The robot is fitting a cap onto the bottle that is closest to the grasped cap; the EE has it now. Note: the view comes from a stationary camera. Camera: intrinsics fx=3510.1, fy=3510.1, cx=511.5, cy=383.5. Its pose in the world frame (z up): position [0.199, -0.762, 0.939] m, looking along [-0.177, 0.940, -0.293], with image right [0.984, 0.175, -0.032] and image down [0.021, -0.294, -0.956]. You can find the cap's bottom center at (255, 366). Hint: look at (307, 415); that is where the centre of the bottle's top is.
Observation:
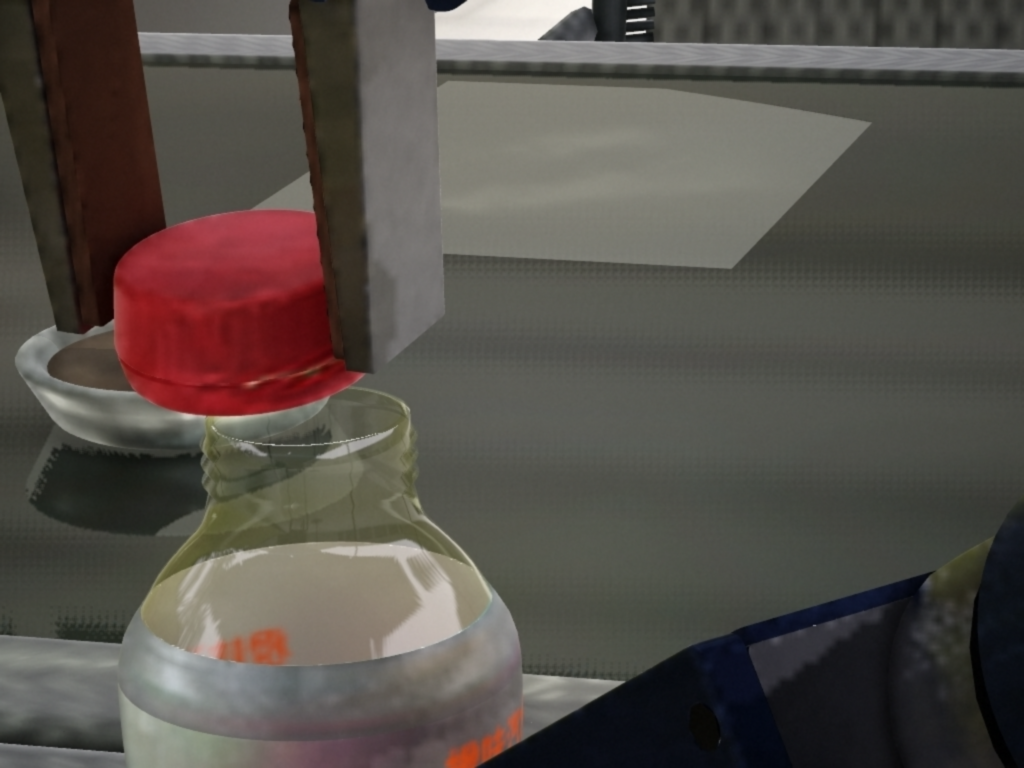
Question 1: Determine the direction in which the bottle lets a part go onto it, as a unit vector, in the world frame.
[0.00, 0.00, -1.00]

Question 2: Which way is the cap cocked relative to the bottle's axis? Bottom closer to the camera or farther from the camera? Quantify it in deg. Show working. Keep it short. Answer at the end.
Bottom at (255, 366)
10 mm back along its center line: (246, 303)
If it were straight, that would be at (251, 300)
The difference has a component of 2.2 px closer to the camera
At about 1.84 px/mm, that's 2.2 / 1.84 = 1.2 mm
Its top leans asin(1.2 / 10) = 7° that way, so its bottom points farther from the camera
So: Farther, 7°

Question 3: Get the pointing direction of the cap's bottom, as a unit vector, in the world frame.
[0.03, 0.13, -0.99]

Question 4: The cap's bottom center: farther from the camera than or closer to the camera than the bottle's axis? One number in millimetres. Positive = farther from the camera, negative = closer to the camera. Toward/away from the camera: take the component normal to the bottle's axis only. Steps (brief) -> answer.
Bottom at (255, 366), bottle at (307, 415)
Gap along the axis ≈ 5.2 mm
Pushed straight on, it lands at (256, 400)
Its miss has a component of 17.3 px farther from the camera
Scale that way ≈ 2.04 px/mm
Offset = 17.3 / 2.04 = 8.5 mm
So: 8.5

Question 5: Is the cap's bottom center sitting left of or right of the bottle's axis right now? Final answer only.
Left

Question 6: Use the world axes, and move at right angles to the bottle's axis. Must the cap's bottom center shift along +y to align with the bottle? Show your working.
Move right ≈ 7.2 mm, along [0.97, 0.25, 0.00]
Move farther from the camera ≈ -8.5 mm, along [-0.25, 0.97, 0.00]
y: 7.2 × 0.25 + -8.5 × 0.97 = -6.4 mm
So: No

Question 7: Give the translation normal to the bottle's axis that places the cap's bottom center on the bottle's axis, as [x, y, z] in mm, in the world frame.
[9.1, -6.4, 0.0]

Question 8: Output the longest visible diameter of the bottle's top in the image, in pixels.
206 px

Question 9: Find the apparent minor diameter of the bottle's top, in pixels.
62 px

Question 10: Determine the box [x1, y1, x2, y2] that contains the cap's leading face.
[127, 315, 381, 420]

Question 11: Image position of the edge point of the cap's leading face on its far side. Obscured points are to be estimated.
(252, 317)

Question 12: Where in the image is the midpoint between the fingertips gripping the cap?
(248, 317)

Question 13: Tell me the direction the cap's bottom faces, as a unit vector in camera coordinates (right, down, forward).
[0.09, 0.91, 0.41]
